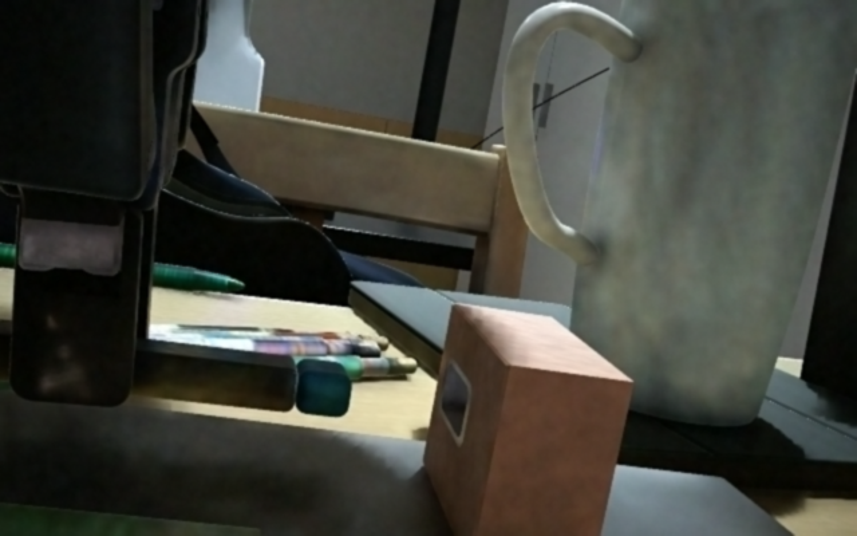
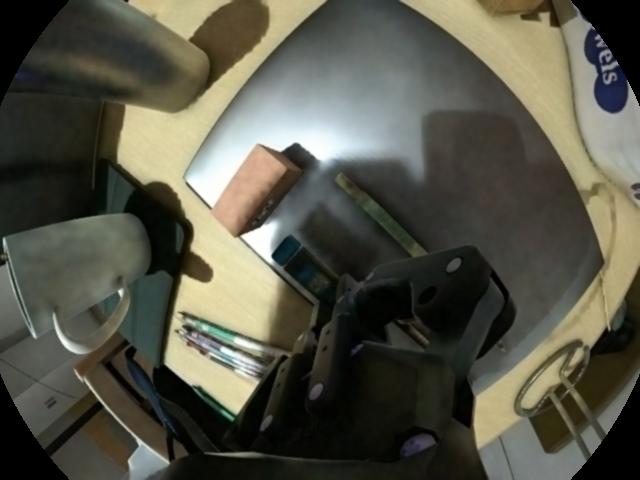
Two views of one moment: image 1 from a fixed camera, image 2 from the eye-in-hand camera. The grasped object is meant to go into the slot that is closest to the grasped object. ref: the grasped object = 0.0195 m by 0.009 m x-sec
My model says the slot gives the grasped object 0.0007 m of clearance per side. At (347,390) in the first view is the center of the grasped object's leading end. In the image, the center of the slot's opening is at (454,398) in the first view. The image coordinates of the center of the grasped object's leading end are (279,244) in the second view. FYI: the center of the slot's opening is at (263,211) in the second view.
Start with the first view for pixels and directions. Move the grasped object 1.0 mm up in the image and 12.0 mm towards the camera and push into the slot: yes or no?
No. Twist the grasped object 5.8 degrees clockwise, as seen from its back end. Then make that move, and guide it straight in.
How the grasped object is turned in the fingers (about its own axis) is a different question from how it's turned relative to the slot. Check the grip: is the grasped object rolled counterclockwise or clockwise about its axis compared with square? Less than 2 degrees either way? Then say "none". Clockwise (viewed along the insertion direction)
counterclockwise
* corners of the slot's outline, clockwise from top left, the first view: (449,360), (469,389), (459,440), (440,406)
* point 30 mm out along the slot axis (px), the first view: (307,379)
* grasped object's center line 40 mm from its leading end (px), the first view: (152,367)
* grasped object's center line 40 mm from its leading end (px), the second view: (326,286)
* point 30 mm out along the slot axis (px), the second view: (299,244)
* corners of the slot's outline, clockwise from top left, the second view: (270,198), (276,198), (257,222), (250,225)
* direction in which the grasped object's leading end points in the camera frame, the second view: [-0.74, -0.67, -0.03]
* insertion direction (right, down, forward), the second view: [-0.74, -0.67, -0.01]
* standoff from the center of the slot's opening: 20.4 mm
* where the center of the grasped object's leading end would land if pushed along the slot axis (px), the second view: (256,223)
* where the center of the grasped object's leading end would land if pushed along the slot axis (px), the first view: (440,401)
